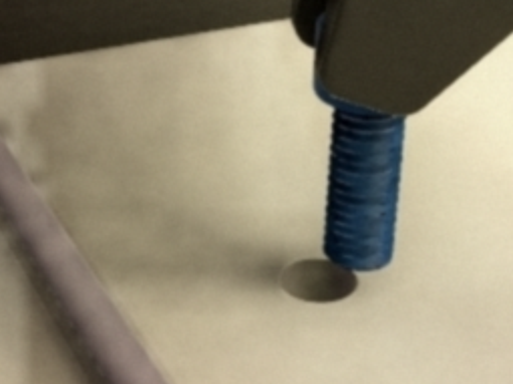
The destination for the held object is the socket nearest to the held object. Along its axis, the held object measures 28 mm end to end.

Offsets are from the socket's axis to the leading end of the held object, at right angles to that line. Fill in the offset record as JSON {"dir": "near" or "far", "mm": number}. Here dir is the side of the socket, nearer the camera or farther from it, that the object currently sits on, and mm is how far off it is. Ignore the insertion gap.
{"dir": "near", "mm": 1.3}

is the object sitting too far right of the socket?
yes

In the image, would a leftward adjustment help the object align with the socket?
Yes

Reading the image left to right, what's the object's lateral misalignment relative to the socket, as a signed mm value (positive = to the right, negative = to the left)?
+4.4 mm
